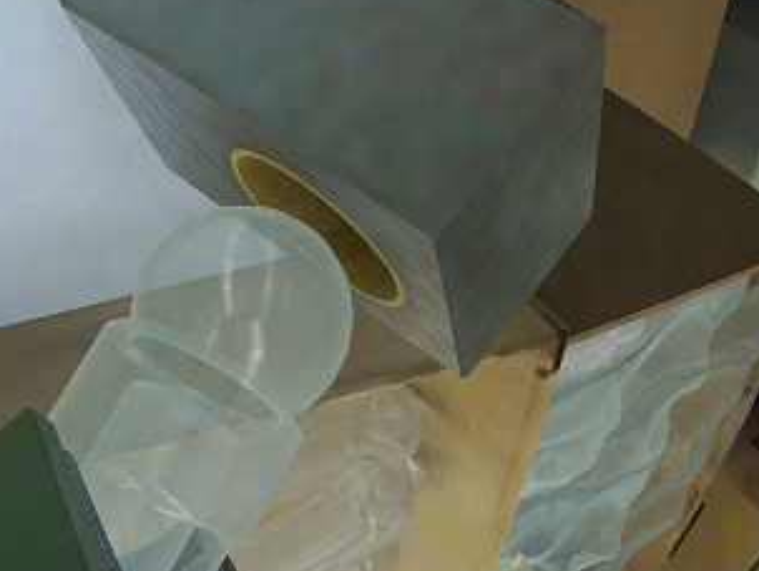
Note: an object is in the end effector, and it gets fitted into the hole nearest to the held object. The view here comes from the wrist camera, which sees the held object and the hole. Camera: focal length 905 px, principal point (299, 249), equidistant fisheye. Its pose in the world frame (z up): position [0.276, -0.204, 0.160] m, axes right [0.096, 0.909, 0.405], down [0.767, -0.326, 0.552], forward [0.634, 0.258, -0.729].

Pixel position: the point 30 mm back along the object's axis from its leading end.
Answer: (154, 469)
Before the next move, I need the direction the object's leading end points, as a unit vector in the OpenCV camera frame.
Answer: [0.46, -0.80, 0.37]
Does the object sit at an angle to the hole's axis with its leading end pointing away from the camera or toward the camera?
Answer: Away
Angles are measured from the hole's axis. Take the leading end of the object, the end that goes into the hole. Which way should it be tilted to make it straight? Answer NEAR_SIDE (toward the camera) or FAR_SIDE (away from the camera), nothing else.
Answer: NEAR_SIDE
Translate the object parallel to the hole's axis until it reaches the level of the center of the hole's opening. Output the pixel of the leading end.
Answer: (307, 214)
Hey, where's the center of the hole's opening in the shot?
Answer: (315, 230)
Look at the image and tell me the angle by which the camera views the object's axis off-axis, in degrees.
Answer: 67°
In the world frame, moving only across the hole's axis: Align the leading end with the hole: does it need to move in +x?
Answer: Yes
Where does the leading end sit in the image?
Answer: (294, 229)
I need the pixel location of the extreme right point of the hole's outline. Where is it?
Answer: (394, 300)
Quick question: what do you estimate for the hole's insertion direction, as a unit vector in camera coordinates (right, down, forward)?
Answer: [0.65, -0.73, 0.21]
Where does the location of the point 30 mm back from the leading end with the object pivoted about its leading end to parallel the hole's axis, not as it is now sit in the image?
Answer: (109, 436)
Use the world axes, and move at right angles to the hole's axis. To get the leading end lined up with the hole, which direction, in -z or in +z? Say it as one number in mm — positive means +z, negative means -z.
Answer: -0.8
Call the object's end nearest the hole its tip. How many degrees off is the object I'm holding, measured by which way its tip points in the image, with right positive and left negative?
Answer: -11°
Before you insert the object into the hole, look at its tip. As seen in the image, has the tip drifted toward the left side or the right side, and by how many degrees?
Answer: The left side, 11 degrees
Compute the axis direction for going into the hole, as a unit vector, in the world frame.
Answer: [-0.37, 0.88, -0.29]
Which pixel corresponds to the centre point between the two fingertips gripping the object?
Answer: (51, 554)
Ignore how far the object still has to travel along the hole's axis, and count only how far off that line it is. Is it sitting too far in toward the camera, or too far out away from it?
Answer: Too far in toward the camera
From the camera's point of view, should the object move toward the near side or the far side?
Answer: Toward the far side.
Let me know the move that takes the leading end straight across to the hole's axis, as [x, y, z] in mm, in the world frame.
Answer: [3.3, 1.1, -0.8]
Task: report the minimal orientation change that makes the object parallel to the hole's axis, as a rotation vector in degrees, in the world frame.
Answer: [14, 6, -1]
